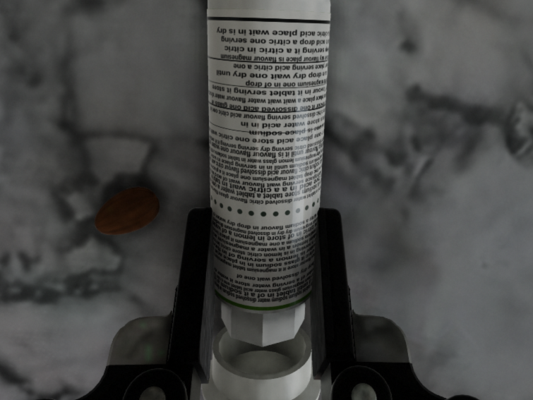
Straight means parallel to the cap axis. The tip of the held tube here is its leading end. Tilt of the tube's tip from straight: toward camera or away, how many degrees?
Away, 3°

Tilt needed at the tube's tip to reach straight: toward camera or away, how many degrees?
Toward, 3°
